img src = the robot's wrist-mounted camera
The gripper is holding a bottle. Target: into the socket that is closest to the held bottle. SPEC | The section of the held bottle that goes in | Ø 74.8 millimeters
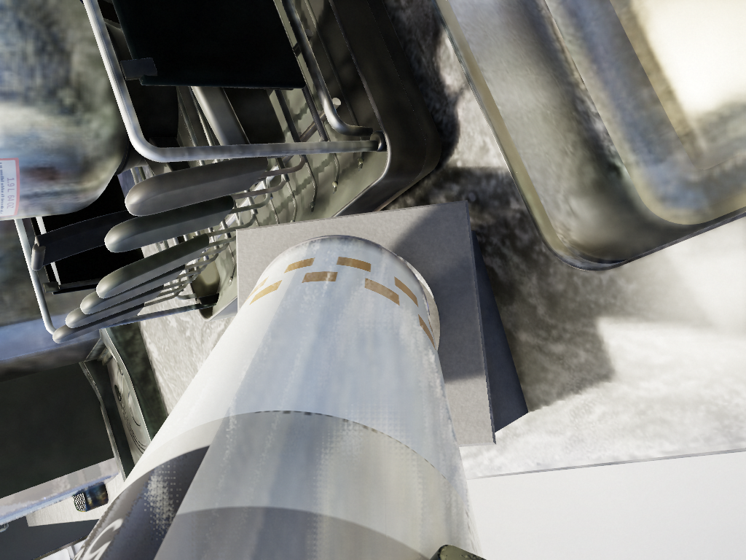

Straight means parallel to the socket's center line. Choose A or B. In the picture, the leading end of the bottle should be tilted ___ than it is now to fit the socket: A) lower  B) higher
A
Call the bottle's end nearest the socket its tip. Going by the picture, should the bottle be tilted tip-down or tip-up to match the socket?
tip-down
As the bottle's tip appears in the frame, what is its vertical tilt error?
Tip tilted up
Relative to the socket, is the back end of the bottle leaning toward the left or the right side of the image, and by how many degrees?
Toward the right side, 7 degrees
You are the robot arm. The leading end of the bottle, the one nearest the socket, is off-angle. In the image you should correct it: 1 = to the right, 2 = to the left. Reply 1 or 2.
1
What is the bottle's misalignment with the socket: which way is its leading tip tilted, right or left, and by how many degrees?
Left, 7 degrees
